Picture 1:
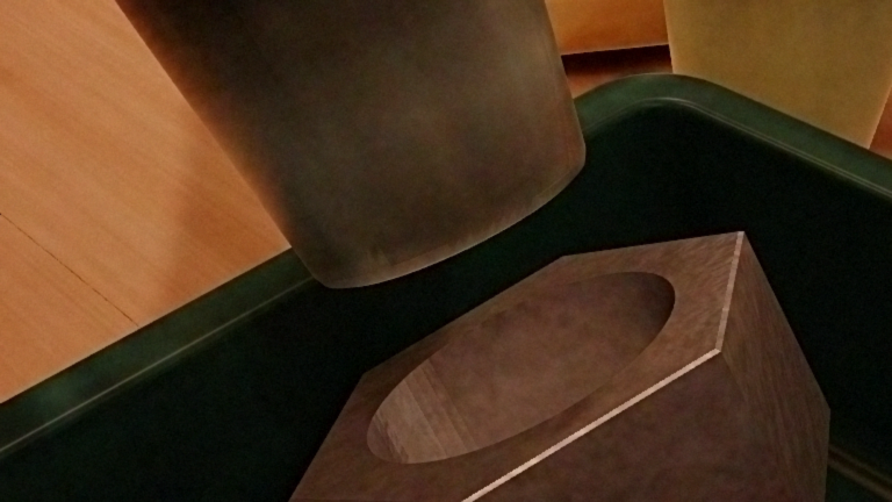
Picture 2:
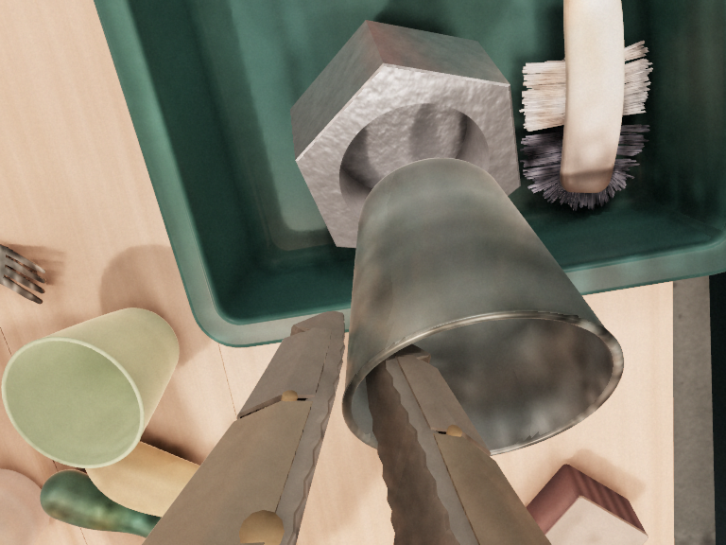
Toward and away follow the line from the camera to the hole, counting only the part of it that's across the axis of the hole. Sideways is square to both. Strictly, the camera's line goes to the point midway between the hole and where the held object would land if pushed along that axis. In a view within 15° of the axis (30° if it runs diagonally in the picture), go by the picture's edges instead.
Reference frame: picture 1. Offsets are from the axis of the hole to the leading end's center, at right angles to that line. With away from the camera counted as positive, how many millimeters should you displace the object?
2 mm

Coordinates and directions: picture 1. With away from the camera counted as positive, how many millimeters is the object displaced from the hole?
-2 mm

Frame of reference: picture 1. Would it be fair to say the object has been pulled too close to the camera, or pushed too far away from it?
pulled

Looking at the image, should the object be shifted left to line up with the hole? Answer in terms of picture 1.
Yes

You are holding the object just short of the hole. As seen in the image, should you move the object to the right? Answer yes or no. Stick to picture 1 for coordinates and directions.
No

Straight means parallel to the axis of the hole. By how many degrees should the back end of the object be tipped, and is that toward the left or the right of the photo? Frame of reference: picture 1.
2.4°, toward the left.

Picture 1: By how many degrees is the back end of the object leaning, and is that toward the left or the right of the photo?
2.4°, toward the right.

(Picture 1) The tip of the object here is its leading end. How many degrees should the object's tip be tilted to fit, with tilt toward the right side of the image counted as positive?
2.4°

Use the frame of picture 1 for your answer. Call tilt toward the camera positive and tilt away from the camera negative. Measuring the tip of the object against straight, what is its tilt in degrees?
+2.8°

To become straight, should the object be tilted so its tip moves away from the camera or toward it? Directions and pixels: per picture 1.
It should be tilted so its tip moves away from the camera.
